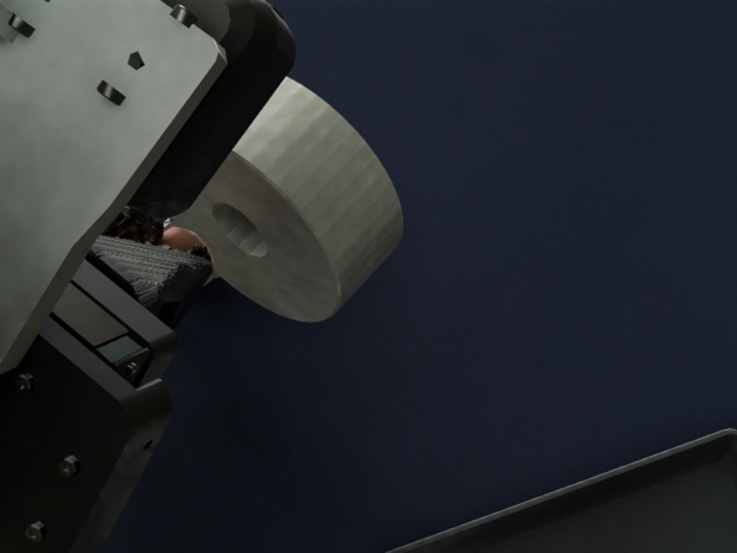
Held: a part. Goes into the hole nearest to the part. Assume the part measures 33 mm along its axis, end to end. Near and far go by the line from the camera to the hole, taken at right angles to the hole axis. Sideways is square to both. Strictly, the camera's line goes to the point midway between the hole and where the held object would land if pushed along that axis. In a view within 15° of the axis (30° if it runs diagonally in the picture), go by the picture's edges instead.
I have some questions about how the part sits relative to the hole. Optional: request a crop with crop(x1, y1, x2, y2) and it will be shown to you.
crop(140, 170, 290, 320)
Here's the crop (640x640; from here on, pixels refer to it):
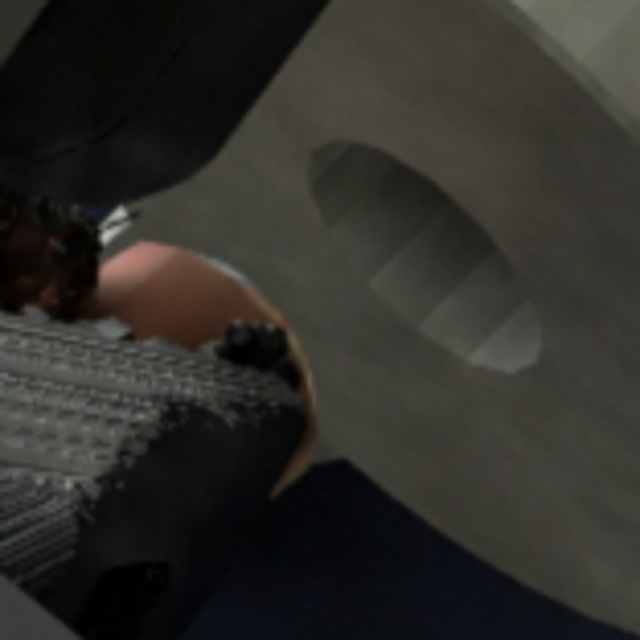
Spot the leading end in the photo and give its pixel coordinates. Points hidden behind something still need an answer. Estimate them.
x=239, y=341
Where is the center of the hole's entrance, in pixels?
x=424, y=256
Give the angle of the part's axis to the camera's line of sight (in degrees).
59 degrees
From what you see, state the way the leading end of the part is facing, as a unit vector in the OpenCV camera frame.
[0.61, -0.54, 0.58]
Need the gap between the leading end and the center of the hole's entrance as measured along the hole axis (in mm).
10.1 mm
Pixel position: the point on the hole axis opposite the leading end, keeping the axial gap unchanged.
x=309, y=373
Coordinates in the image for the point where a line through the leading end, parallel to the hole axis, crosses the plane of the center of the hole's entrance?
x=354, y=225
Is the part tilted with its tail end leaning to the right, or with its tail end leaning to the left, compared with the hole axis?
Left
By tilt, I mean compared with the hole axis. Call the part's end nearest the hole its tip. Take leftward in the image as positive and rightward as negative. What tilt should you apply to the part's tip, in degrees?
6°
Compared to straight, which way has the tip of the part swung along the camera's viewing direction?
Away from the camera
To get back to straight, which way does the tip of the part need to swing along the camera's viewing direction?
Toward the camera
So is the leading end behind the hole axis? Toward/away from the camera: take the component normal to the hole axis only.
Yes
